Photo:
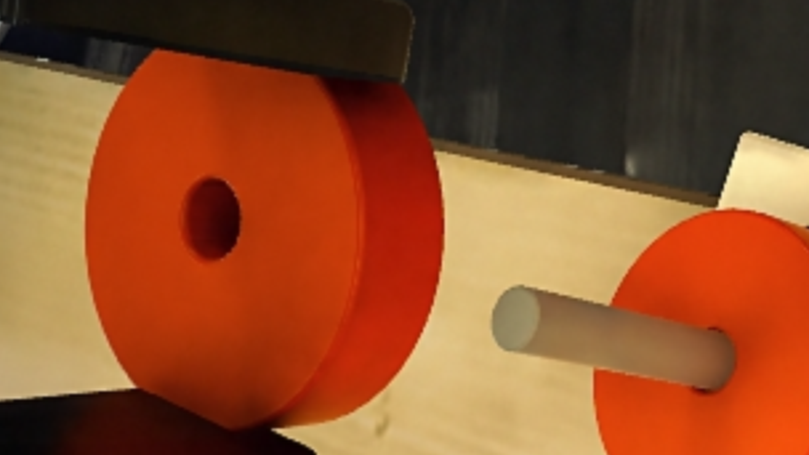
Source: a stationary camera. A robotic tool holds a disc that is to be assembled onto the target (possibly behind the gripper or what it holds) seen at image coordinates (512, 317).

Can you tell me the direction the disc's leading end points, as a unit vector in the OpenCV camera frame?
[0.51, 0.01, 0.86]
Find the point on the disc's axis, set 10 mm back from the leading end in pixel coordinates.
[215, 227]
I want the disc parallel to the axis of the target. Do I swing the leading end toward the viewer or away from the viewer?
Toward
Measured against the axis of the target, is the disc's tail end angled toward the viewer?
Yes
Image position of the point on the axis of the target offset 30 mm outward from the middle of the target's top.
[260, 265]
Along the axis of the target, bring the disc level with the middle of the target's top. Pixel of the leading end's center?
[464, 266]
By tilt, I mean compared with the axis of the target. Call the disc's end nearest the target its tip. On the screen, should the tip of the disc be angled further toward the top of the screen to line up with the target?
No
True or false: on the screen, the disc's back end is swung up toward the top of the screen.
False
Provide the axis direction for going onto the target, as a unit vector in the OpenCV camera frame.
[0.58, 0.18, 0.80]
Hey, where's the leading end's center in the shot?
[302, 228]
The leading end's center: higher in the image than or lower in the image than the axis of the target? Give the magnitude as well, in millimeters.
4.0 mm higher
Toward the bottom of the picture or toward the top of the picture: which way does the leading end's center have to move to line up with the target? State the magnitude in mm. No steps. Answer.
4.0 mm down
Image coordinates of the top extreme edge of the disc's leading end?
[324, 33]
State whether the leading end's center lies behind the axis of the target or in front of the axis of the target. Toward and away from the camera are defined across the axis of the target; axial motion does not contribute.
Behind
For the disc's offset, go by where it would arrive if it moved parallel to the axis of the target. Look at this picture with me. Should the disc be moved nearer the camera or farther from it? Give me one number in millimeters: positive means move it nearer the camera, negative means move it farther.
+8.7 mm
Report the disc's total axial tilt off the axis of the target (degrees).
11.5
